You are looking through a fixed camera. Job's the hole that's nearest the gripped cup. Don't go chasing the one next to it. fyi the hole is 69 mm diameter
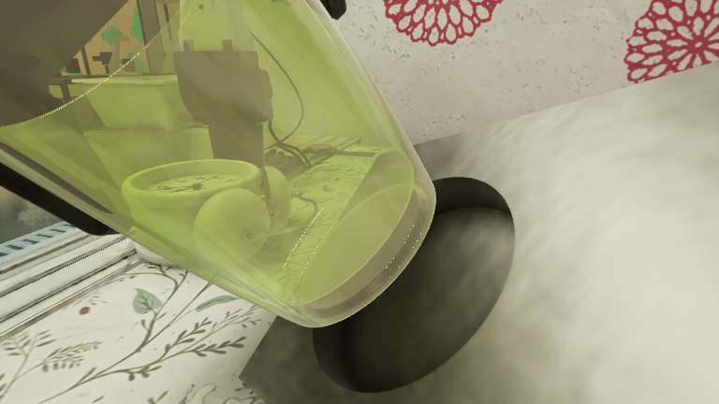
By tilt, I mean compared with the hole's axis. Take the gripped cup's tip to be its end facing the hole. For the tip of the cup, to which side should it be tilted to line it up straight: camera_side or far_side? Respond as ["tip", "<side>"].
["tip", "far_side"]
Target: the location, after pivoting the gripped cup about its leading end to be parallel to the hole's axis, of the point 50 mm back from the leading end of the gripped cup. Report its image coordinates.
[240, 138]
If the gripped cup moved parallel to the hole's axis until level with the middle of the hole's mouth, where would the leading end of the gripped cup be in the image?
[368, 252]
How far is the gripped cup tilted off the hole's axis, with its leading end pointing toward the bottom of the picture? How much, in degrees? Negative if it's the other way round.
1
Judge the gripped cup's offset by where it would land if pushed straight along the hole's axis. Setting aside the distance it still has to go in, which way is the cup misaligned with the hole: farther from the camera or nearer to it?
Farther
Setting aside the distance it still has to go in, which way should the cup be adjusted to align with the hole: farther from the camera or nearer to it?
Nearer
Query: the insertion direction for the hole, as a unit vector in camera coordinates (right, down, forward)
[0.66, 0.63, 0.42]
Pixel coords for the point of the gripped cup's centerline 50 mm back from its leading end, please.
[242, 134]
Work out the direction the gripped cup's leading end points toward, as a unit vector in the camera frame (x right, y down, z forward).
[0.67, 0.66, 0.35]
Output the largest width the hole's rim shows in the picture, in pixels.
250 px
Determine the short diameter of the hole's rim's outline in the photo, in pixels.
155 px
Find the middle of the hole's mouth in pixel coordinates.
[398, 267]
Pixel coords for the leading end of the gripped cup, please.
[360, 245]
